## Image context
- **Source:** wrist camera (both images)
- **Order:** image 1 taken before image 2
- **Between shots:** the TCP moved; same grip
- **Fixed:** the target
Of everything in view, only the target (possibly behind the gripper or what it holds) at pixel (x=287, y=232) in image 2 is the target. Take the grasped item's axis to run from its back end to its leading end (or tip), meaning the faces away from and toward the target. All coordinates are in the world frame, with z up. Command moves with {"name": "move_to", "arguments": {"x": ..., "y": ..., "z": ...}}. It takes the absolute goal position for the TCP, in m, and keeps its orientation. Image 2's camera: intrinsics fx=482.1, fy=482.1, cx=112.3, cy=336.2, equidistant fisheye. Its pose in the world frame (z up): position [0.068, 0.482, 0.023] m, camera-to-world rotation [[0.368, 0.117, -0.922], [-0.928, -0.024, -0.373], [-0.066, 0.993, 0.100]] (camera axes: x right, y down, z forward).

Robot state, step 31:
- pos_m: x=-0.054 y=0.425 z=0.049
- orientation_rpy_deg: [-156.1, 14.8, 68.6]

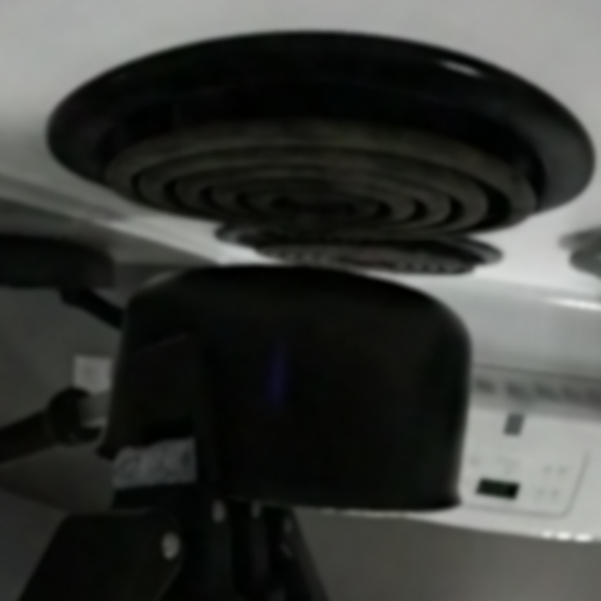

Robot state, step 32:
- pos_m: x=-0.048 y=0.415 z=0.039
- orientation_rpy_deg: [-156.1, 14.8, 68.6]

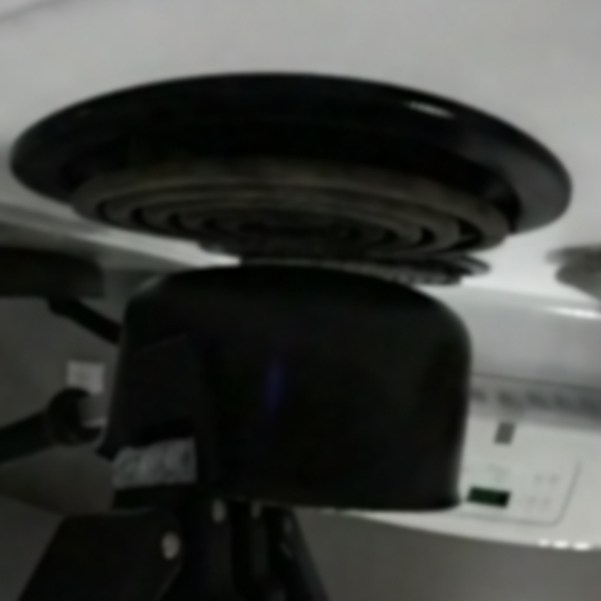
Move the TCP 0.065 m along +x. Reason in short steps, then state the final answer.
Now at x=-0.048 y=0.415 z=0.039
Move by x=0.065 y=0.000 z=0.000
x: -0.048 + 0.065 = 0.017
y: 0.415 + 0.000 = 0.415
z: 0.039 + 0.000 = 0.039
Answer: {"name": "move_to", "arguments": {"x": 0.017, "y": 0.415, "z": 0.039}}
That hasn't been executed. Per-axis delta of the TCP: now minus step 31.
x=0.006 y=-0.010 z=-0.010
